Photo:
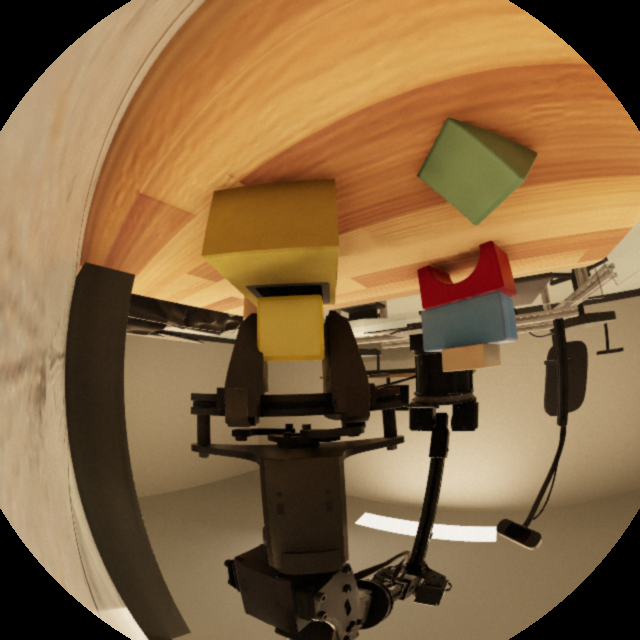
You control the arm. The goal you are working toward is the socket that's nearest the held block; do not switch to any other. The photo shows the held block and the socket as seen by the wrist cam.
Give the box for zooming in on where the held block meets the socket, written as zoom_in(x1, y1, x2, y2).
zoom_in(230, 240, 380, 390)
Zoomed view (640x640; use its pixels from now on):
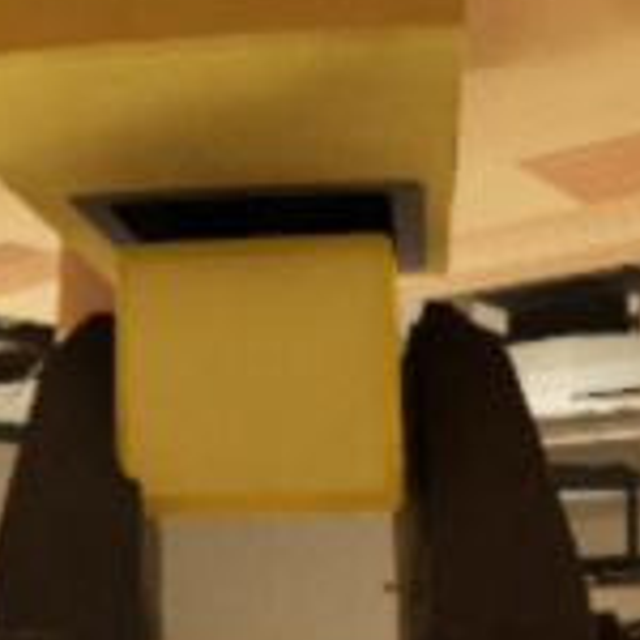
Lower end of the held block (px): [269, 261]
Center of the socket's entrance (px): [264, 236]
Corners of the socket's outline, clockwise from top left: [105, 203], [390, 191], [398, 265], [167, 273]
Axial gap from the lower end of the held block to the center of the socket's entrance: 3 mm
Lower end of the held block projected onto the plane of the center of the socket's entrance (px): [269, 236]
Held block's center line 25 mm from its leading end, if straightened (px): [269, 474]
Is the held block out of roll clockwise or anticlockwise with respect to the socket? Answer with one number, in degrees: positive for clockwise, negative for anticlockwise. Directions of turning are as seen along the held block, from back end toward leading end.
-0.2
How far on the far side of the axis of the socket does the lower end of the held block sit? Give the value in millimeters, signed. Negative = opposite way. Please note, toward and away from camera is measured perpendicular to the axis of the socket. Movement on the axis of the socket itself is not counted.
0
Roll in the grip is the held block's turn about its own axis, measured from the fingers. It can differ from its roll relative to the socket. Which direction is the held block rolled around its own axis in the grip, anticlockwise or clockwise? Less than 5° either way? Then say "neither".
Anticlockwise
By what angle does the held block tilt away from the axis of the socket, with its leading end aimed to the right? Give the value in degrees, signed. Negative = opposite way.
-0.9
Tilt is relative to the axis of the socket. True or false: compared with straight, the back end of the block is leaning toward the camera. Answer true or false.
false
